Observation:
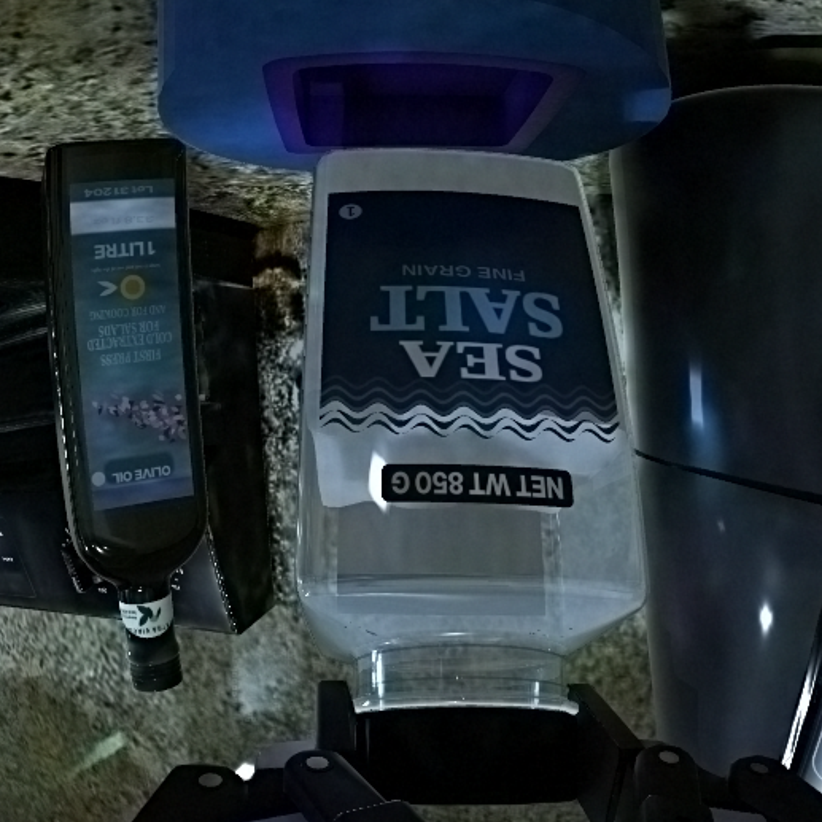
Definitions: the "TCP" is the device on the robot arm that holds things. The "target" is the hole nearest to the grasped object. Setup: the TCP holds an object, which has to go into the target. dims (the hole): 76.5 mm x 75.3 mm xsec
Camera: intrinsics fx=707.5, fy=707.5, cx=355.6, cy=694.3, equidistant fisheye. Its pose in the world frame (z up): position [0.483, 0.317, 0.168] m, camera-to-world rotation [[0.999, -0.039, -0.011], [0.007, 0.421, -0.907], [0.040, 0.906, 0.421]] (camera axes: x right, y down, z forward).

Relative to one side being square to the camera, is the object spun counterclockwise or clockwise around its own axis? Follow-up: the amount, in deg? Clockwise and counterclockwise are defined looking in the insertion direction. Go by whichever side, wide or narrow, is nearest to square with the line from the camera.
7 deg clockwise
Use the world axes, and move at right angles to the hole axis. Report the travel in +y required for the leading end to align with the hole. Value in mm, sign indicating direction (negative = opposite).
-10
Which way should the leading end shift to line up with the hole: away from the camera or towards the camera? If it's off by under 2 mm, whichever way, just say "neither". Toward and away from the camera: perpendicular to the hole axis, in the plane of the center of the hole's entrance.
away
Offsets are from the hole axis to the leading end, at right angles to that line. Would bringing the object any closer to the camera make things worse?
Yes
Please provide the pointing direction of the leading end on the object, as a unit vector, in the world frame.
[0.05, -0.53, -0.85]
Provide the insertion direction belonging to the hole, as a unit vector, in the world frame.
[0.00, 0.00, -1.00]
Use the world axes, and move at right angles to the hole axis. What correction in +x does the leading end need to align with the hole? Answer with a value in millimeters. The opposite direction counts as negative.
-5
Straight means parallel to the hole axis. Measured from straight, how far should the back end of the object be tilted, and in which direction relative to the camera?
32°, away from the camera
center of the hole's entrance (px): (415, 110)
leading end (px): (440, 231)
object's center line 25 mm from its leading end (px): (444, 290)
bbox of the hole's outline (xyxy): [287, 67, 561, 148]
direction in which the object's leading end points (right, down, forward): [0.01, -0.99, 0.12]
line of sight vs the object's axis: 46 deg
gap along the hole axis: 47 mm
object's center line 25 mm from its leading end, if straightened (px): (443, 308)
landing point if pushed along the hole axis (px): (433, 99)
